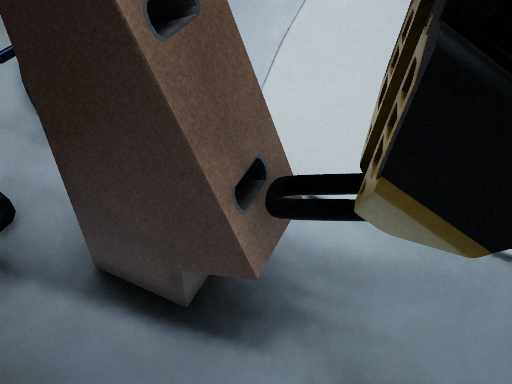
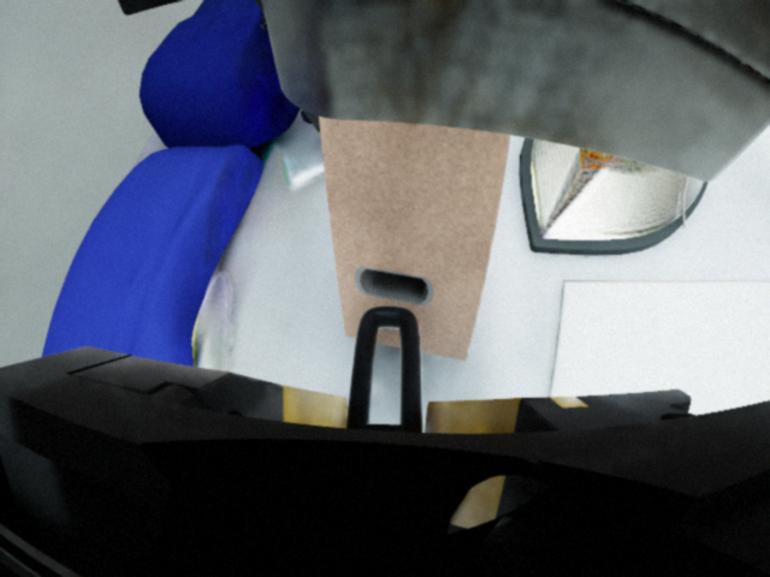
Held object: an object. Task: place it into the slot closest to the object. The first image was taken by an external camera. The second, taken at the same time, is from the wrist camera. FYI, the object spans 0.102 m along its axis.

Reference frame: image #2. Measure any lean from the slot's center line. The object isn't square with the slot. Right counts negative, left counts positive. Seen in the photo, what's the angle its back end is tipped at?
-15°
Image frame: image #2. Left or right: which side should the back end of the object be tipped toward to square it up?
Left
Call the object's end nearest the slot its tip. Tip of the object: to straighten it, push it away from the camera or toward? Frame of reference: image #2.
Away
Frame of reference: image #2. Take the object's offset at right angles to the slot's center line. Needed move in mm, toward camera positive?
6.2 mm
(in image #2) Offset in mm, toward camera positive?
-6.2 mm
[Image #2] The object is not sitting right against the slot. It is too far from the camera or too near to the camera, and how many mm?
Too far from the camera, by 6.2 mm.
